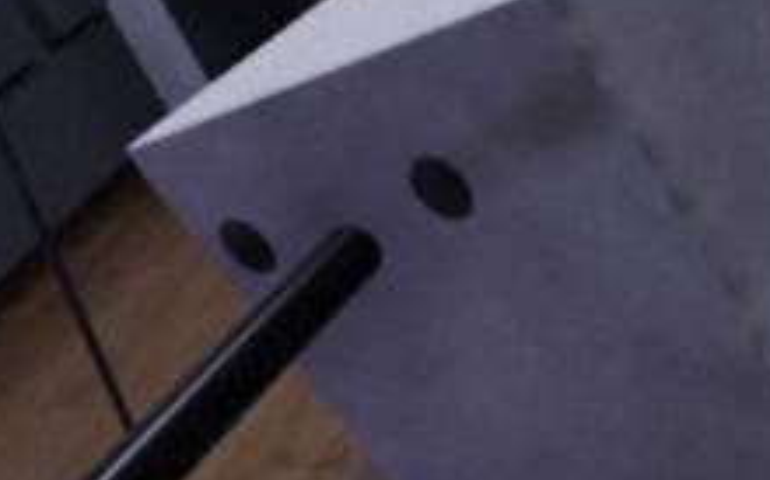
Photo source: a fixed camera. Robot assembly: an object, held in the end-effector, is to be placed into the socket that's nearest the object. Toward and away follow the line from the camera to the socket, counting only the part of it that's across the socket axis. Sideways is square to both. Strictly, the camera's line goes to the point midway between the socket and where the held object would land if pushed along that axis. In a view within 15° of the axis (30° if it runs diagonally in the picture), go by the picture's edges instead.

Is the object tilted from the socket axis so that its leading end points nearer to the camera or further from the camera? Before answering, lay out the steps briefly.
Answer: If it were straight, the object would be seen about 54° from end-on
It's seen about 59° from end-on
Its rear end leans 59 - 54 = 5° further from the camera, so its leading end points nearer to the camera
Answer: Nearer
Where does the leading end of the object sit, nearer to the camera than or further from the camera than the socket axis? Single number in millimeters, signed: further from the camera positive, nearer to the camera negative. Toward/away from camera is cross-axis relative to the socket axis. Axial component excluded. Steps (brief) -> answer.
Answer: Leading end at [363, 241], socket at [440, 188]
Gap along the axis ≈ 4.6 mm
Pushed straight in, it lands at [397, 209]
Its miss has a component of 45.3 px further from the camera
Scale that way ≈ 7.79 px/mm
Offset = 45.3 / 7.79 = 5.8 mm
Answer: 5.8
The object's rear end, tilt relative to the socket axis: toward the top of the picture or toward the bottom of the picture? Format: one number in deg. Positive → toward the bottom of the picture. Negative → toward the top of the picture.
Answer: 2
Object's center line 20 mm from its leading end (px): [194, 417]
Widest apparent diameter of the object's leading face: 61 px
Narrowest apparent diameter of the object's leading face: 30 px
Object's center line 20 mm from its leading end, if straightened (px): [192, 402]
